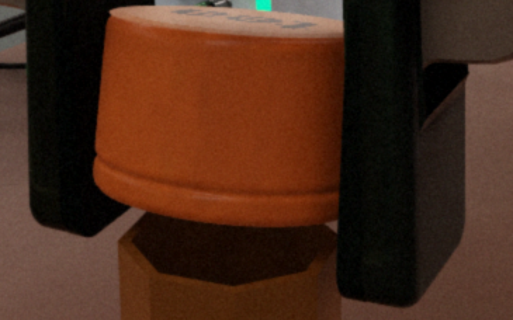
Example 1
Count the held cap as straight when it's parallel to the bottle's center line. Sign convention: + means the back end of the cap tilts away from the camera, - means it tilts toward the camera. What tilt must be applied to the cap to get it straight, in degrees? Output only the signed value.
-11
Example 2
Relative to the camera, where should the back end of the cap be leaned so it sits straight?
Toward the camera
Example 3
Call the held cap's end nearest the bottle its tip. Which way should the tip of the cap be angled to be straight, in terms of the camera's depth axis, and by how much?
Away from the camera, 11°
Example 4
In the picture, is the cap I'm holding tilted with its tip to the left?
Yes
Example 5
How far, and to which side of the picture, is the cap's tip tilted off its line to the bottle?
6° to the left
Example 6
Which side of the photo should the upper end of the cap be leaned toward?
The left.
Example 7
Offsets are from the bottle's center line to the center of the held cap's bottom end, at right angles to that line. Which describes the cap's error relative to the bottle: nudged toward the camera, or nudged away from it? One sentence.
It's nudged away from the camera.
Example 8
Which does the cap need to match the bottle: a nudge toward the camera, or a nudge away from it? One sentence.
It needs a nudge toward the camera.
